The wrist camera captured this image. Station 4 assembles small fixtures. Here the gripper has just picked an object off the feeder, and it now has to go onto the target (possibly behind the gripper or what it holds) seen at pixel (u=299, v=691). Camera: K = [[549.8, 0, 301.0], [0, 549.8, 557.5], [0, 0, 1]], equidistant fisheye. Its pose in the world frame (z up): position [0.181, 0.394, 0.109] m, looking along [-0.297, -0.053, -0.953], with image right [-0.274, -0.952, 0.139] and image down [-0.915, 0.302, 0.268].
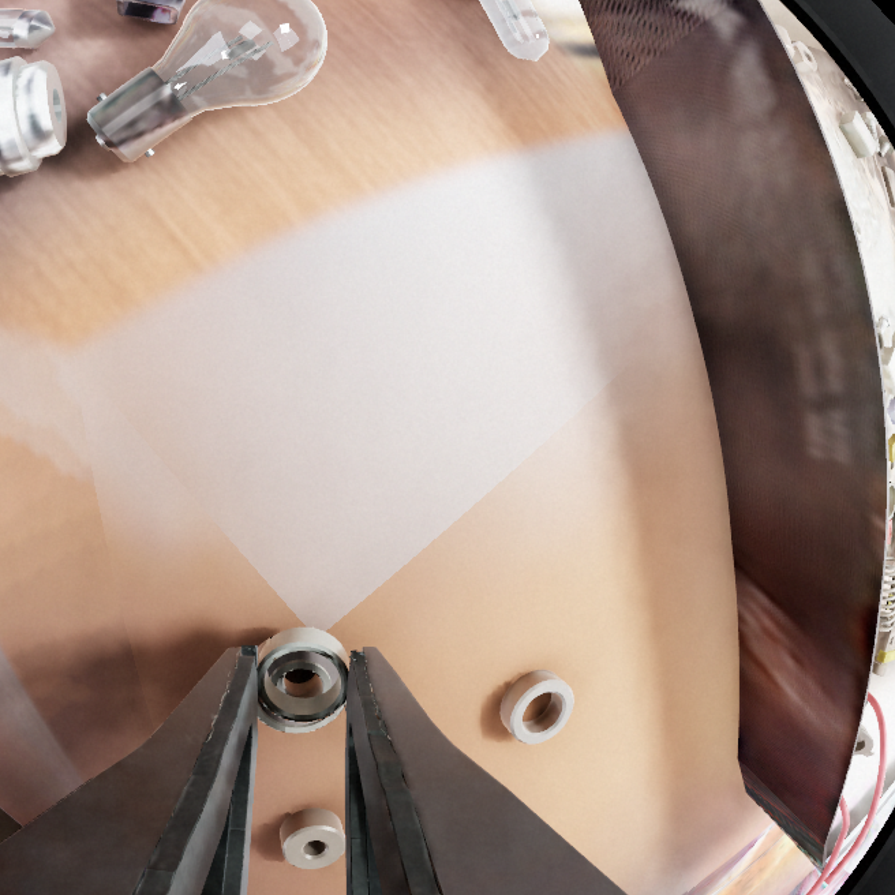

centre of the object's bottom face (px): (303, 666)
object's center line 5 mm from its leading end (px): (302, 680)
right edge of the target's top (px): (350, 676)
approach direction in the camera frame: [-0.14, -0.27, 0.95]
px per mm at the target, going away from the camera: 4.2
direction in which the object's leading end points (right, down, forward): [0.03, -0.33, 0.94]
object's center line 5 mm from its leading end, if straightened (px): (307, 678)
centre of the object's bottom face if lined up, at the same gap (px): (302, 700)
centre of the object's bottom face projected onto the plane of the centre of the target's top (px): (300, 657)
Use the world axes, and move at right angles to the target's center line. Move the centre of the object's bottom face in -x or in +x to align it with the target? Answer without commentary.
-x
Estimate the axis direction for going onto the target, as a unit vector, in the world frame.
[0.00, 0.00, -1.00]
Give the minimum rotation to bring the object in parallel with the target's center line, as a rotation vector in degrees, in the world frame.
[10, 1, 0]
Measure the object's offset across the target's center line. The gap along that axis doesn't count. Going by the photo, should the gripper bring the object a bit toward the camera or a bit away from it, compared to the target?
A bit away from the camera, 7 mm.
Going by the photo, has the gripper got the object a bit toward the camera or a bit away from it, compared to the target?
A bit toward the camera, 7 mm.
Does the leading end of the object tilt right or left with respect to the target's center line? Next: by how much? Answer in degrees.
10 deg right
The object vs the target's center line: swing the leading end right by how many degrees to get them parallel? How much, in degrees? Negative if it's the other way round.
-10
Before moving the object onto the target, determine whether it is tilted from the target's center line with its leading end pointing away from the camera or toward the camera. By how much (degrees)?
1 deg toward
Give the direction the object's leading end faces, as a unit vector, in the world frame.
[0.01, -0.18, -0.98]
